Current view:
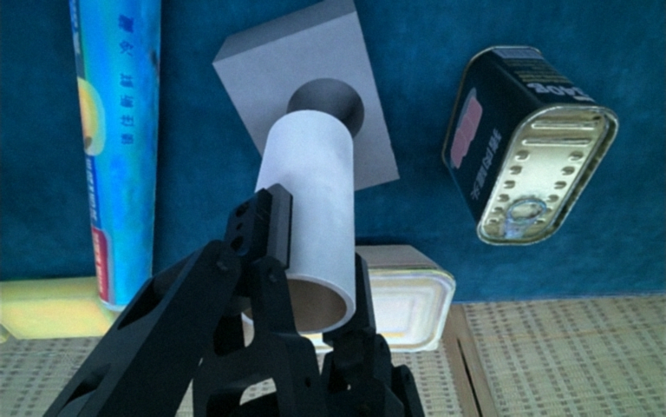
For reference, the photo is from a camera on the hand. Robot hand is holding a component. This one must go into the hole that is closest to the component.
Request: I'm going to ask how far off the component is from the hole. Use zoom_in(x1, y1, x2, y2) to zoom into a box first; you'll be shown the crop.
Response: zoom_in(170, 10, 550, 390)
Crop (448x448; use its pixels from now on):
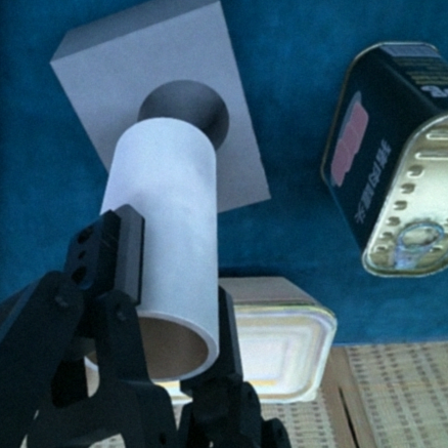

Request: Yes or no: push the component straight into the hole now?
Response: No. Tilt the component's back end 3.3° right and 6.5° closer to the camera, pivoting on its leading end. Move the component 9 mm right and 2 mm closer to the camera. Then push it straight in.
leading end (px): [165, 161]
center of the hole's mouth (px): [183, 124]
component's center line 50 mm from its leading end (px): [156, 241]
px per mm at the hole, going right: 1.9
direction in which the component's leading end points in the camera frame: [0.03, -0.73, 0.68]
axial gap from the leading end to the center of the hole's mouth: 33 mm
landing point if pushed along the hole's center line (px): [166, 127]
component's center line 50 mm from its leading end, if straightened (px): [163, 231]
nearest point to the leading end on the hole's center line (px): [184, 157]
